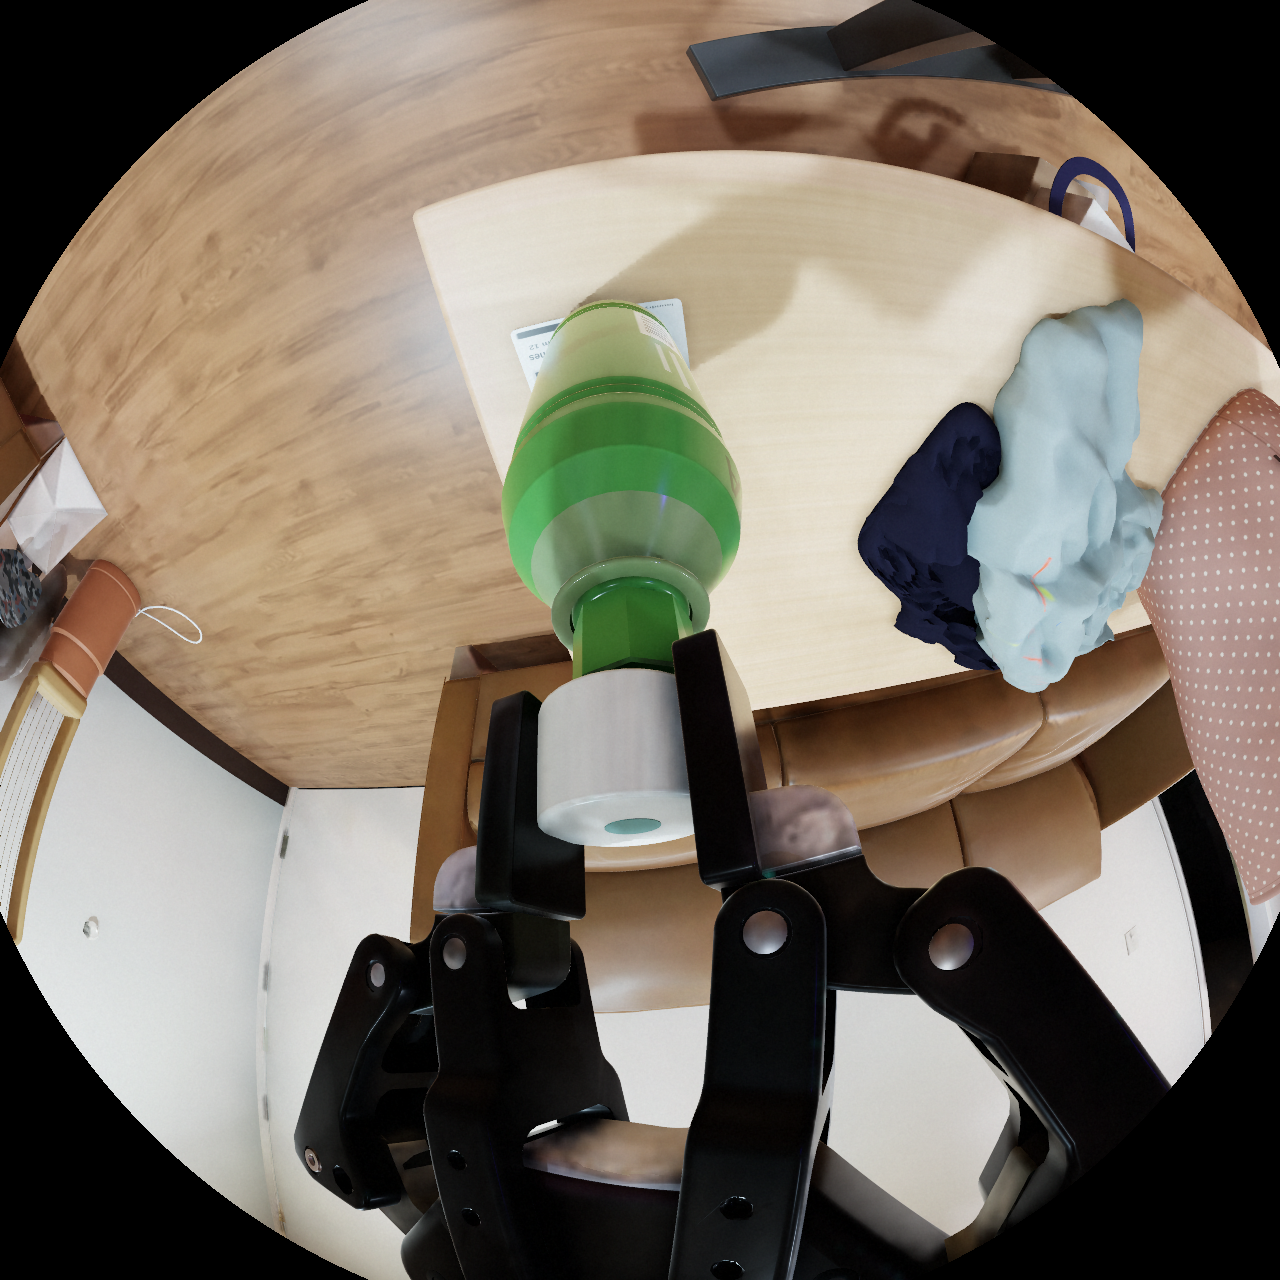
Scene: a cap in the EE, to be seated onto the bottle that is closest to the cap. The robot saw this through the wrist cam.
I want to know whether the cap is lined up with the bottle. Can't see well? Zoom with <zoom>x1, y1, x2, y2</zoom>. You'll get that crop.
<zoom>520, 610, 820, 910</zoom>
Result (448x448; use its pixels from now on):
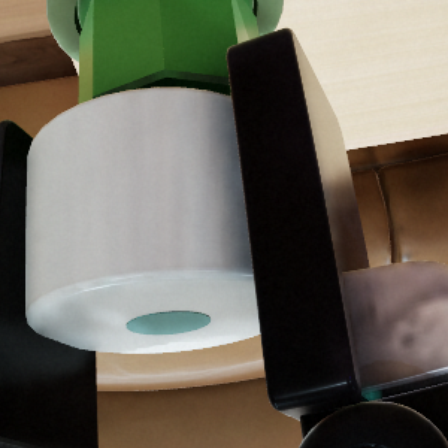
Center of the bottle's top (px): [175, 128]
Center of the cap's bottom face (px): [154, 155]
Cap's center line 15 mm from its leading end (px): [164, 274]
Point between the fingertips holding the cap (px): [149, 126]
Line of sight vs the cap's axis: 61°
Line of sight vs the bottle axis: 57°
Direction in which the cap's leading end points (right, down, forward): [-0.09, -0.79, 0.61]
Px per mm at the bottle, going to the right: 8.0
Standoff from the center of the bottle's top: 5 mm
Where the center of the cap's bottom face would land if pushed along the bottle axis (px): [152, 120]
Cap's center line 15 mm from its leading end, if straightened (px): [162, 273]
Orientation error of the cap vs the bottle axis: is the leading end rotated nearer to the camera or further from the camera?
Nearer
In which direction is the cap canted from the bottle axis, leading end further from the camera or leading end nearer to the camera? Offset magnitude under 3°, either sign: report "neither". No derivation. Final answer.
neither
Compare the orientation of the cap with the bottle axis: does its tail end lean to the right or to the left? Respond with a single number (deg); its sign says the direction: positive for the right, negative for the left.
1
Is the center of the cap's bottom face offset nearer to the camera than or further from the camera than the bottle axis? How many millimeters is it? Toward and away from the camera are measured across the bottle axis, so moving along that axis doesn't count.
Nearer, 2 mm
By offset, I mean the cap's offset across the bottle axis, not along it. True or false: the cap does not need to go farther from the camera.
False
